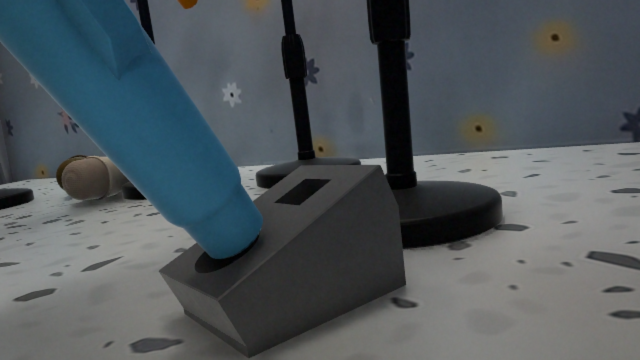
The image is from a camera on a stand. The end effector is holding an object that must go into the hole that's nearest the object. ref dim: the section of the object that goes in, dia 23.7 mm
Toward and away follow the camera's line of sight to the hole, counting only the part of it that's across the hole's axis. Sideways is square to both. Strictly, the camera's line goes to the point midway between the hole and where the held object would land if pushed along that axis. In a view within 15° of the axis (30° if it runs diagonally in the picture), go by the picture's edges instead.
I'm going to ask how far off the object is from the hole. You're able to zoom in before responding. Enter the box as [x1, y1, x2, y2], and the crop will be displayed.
[90, 40, 400, 350]
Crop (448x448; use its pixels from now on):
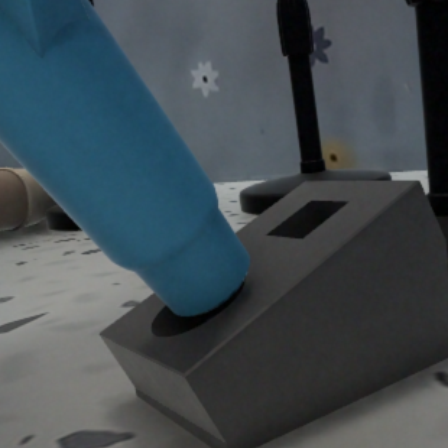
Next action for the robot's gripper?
Tilt the object's rear end 7° right and 9° farther from the camera, pivoting on its leading end. Shift the object 5 mm left and 4 mm farther from the camera. Then slide it straight in.
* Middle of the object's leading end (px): [213, 284]
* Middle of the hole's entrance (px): [198, 303]
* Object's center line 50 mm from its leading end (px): [84, 123]
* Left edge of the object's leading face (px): [175, 313]
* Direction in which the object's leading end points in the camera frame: [0.46, 0.74, 0.49]
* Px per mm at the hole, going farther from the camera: 1.5
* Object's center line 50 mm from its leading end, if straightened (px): [106, 103]
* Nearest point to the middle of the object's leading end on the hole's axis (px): [191, 291]
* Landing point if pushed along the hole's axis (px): [220, 296]
